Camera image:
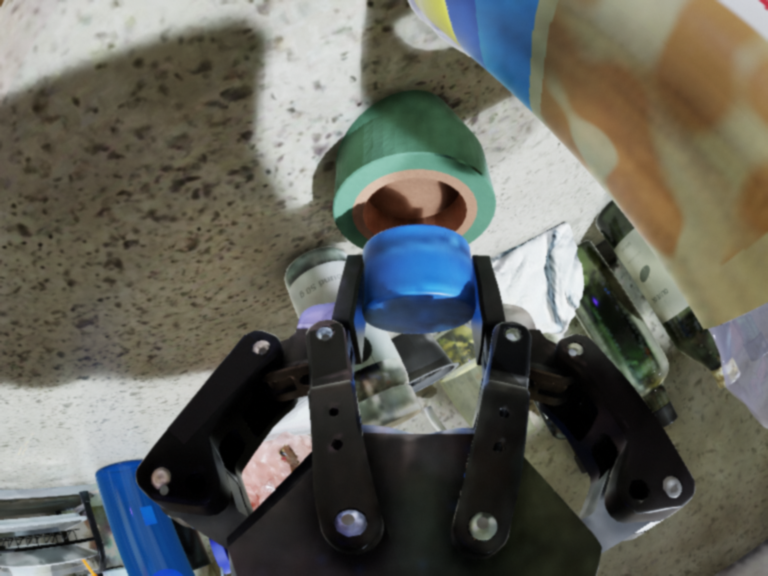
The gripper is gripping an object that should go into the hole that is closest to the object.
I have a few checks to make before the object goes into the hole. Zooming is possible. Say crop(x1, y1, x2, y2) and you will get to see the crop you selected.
crop(300, 150, 520, 370)
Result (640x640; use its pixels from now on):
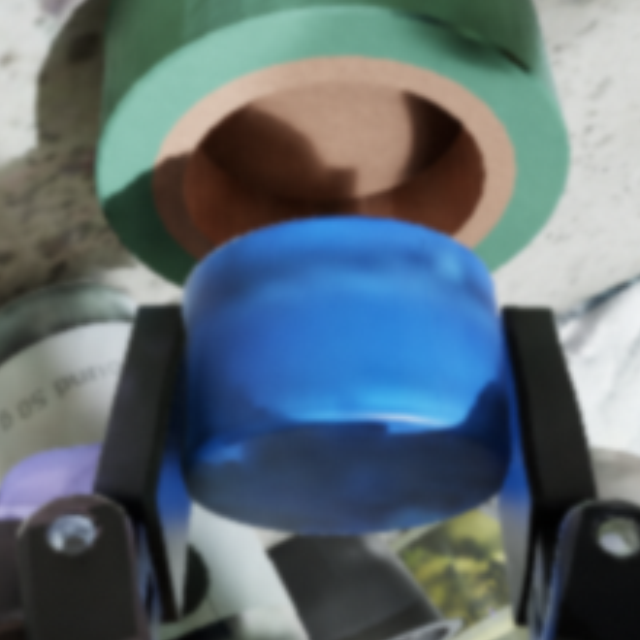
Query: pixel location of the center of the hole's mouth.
(334, 189)
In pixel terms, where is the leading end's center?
(338, 297)
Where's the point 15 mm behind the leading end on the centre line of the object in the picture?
(342, 400)
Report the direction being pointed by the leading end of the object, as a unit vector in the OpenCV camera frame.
[0.00, -0.91, 0.41]
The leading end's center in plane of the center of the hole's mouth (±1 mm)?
no
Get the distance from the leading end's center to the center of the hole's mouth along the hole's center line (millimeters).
18.3
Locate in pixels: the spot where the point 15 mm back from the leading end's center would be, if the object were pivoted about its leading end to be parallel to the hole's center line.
(344, 395)
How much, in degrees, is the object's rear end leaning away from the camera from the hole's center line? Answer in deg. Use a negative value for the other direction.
6
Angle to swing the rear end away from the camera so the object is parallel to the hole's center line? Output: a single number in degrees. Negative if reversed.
-6
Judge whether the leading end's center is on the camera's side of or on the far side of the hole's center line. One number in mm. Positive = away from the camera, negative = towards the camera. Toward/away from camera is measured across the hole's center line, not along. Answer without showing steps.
0.3
